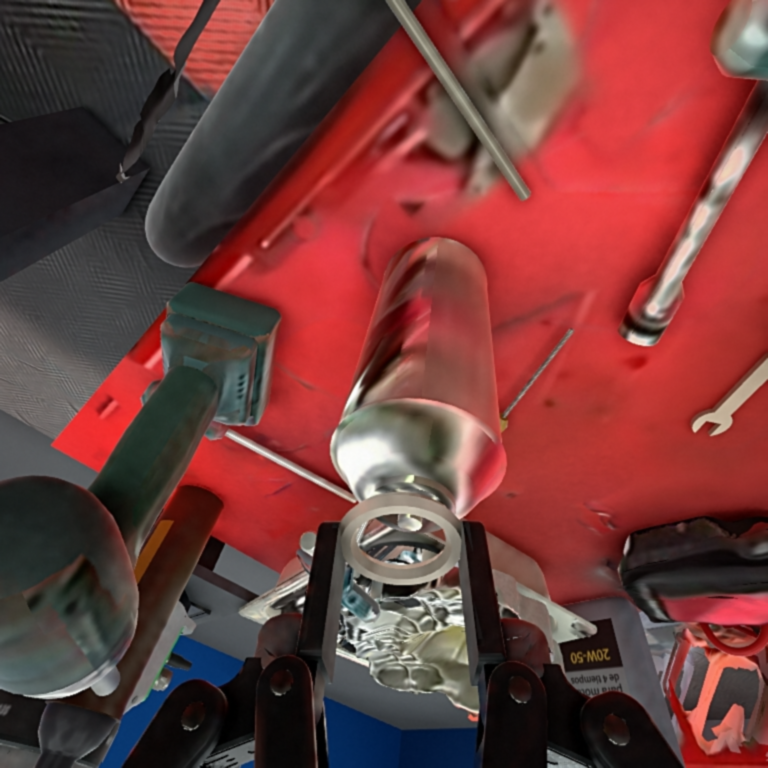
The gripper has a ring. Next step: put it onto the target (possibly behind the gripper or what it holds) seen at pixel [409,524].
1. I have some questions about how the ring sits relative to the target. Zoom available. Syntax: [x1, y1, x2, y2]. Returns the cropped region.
[320, 480, 510, 670]
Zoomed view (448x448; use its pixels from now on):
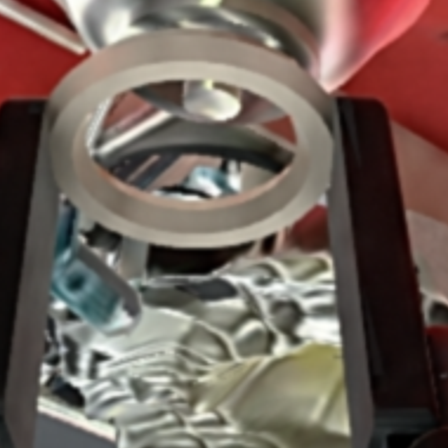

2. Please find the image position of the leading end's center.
x=191, y=127

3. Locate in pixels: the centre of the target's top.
x=211, y=104

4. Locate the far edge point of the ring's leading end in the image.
x=183, y=216

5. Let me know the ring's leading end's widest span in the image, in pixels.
289 px

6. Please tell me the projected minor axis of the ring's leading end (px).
193 px

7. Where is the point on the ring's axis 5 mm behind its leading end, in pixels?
x=190, y=158

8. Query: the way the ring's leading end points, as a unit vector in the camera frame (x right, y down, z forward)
[0.05, -0.52, 0.85]

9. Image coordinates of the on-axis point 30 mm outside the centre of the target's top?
x=187, y=333

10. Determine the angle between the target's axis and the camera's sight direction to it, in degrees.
59 deg

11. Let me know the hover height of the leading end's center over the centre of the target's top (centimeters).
0.36 cm

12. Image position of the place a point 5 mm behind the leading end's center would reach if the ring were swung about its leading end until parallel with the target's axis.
x=187, y=161

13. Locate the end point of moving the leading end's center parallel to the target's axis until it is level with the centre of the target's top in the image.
x=193, y=103

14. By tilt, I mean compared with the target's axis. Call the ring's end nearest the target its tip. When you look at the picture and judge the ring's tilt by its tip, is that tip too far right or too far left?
The tip is too far left.

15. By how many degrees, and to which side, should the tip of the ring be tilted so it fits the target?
5° to the right

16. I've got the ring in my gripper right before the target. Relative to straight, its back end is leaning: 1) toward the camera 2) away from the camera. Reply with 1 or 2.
1

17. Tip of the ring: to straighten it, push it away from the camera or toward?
Toward
